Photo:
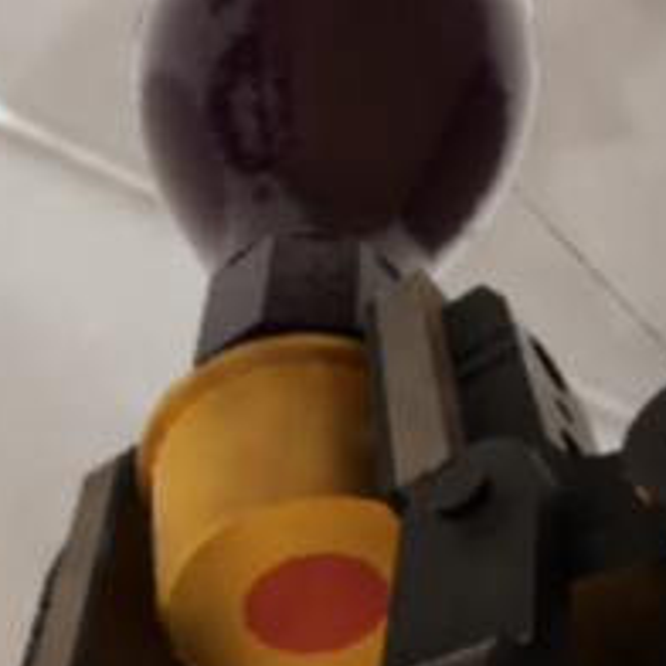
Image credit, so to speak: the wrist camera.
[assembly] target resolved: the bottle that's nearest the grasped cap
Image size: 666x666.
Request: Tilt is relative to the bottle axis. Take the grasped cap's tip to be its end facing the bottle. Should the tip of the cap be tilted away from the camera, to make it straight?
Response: No
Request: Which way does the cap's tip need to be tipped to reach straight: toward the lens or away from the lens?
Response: Toward the lens, by 2°.
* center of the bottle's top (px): [301, 409]
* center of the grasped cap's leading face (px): [293, 457]
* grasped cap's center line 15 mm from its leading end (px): [310, 564]
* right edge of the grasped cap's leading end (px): [445, 453]
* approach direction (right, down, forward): [0.08, -0.57, 0.82]
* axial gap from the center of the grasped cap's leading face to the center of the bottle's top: 7.1 mm
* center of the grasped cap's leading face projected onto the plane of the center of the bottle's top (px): [298, 410]
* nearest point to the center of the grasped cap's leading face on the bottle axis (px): [297, 455]
